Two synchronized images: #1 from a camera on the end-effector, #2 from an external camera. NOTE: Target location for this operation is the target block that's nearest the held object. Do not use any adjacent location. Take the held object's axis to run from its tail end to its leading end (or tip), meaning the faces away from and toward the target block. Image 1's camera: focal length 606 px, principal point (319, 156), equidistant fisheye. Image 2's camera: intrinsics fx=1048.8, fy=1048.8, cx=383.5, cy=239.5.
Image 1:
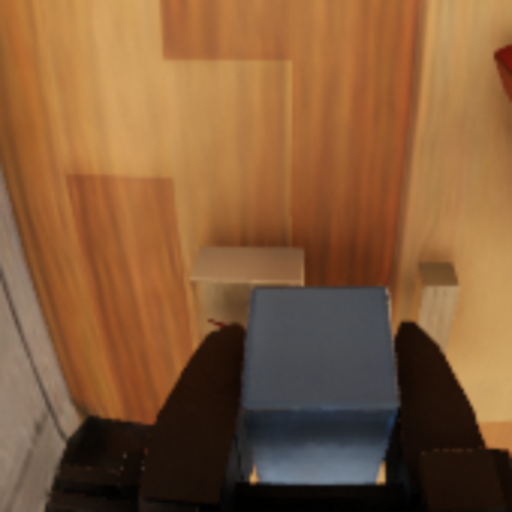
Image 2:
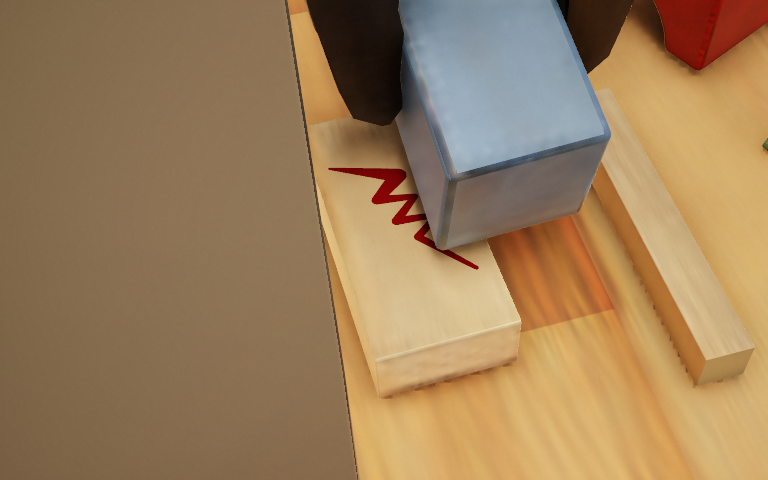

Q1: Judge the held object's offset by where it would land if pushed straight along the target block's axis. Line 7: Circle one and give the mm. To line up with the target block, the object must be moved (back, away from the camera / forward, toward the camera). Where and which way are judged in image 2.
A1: Forward, toward the camera, 20.6 mm
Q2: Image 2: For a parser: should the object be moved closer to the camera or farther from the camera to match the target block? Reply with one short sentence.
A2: It should be moved closer to the camera.
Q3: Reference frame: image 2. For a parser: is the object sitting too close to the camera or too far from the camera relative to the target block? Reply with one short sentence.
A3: It is too far from the camera.
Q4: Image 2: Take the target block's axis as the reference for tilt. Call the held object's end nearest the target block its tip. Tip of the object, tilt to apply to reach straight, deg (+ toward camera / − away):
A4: 13.6°
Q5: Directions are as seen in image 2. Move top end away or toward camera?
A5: away
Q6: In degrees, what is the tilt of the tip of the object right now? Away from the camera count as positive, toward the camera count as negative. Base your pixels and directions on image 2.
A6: +13.6°
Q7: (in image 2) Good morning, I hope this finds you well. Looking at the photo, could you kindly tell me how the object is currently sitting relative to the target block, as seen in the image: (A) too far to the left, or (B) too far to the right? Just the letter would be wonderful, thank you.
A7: B
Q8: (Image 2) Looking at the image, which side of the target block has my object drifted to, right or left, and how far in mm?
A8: Right, 12.2 mm
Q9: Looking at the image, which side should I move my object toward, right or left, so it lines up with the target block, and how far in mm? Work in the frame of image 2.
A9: Left, 12.2 mm
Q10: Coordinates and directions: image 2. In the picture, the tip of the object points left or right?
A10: left
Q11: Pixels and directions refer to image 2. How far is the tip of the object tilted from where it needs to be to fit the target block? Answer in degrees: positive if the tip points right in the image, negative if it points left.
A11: -4.6°
